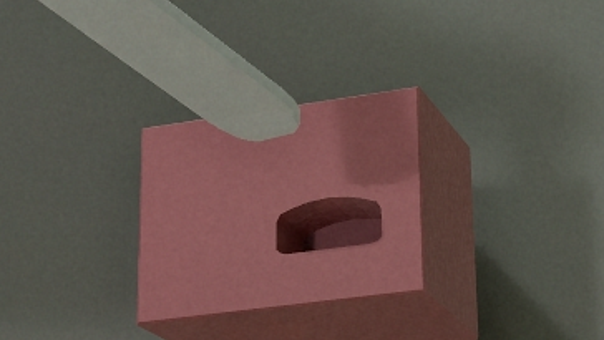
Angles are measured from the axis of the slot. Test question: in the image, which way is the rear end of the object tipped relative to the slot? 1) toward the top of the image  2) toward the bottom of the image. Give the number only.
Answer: 1
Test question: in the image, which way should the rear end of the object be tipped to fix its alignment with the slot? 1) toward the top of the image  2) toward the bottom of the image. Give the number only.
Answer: 2
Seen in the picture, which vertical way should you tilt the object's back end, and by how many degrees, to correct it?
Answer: Down, 6°
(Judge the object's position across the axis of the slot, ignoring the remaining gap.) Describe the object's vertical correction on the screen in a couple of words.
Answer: Move it down
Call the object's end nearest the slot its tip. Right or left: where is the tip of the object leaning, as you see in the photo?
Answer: right
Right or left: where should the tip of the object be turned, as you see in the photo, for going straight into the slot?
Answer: left
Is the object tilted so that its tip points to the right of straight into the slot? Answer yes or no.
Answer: yes
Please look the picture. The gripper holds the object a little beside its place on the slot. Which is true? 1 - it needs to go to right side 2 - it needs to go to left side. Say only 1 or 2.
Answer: 2
